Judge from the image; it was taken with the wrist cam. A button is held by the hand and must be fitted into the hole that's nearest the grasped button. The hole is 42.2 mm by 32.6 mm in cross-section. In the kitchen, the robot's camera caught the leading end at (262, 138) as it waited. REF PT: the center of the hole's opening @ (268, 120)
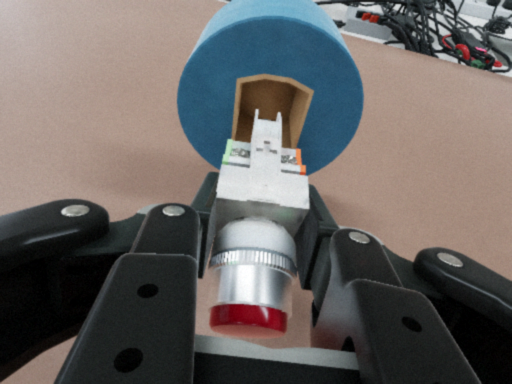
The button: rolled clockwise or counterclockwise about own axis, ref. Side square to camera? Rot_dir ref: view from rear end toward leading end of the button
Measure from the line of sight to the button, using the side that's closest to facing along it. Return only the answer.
Clockwise
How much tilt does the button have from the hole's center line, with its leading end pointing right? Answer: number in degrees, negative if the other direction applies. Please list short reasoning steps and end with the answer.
Leading end at (262, 138)
50 mm back along its center line: (255, 234)
If it were straight, that would be at (259, 226)
The difference has a component of 3.9 px left
At about 2.84 px/mm, that's 3.9 / 2.84 = 1.4 mm
Its rear end leans asin(1.4 / 50) = 2° that way, so its leading end points right
=> 2
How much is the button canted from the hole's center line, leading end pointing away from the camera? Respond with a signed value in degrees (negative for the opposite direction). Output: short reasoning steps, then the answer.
If it were straight, the button would be seen about 36° from end-on
It's seen about 43° from end-on
Its rear end leans 43 - 36 = 7° away from the camera, so its leading end points toward the camera
=> -7
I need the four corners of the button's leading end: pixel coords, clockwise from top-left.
(256, 107), (280, 111), (267, 163), (247, 160)
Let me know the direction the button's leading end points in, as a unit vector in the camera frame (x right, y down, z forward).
[0.07, -0.81, 0.59]
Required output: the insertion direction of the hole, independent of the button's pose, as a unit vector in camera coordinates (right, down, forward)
[0.04, -0.74, 0.67]
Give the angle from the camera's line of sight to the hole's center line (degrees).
33°
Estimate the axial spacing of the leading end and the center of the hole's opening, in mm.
16.5 mm
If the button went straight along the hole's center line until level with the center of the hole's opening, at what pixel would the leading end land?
(263, 118)
